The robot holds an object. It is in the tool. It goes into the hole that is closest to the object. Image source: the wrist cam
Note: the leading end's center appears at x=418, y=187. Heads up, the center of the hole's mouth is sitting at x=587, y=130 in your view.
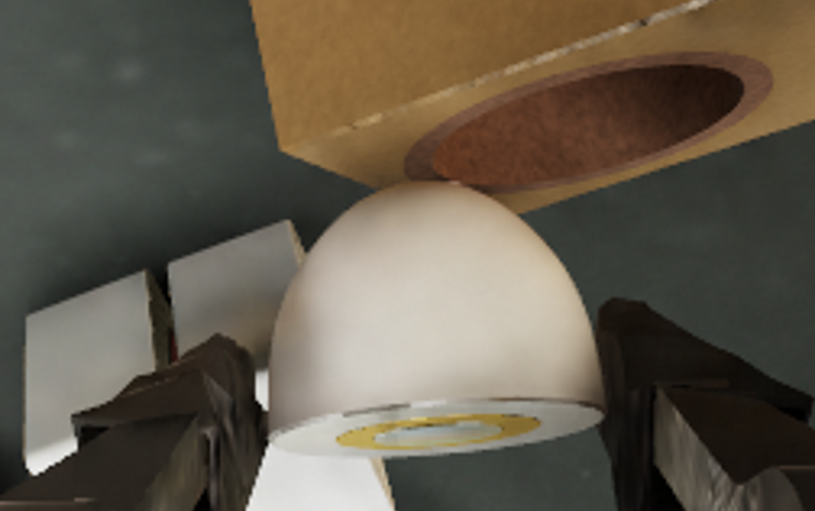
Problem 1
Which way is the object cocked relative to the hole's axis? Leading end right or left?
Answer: right
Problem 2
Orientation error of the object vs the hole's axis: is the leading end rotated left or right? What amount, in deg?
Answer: right, 7 degrees
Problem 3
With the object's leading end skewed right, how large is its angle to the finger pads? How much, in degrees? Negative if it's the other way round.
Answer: -3
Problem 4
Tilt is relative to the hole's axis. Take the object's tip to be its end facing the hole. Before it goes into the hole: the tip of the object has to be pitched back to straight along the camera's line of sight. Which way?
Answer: Toward the lens
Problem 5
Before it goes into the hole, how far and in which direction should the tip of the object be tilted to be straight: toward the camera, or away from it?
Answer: 2° toward the camera
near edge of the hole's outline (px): x=585, y=77
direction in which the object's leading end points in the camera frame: [-0.08, -0.97, 0.23]
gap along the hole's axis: 3 mm
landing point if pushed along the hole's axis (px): x=413, y=166
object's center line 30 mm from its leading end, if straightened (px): x=471, y=430
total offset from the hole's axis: 21 mm
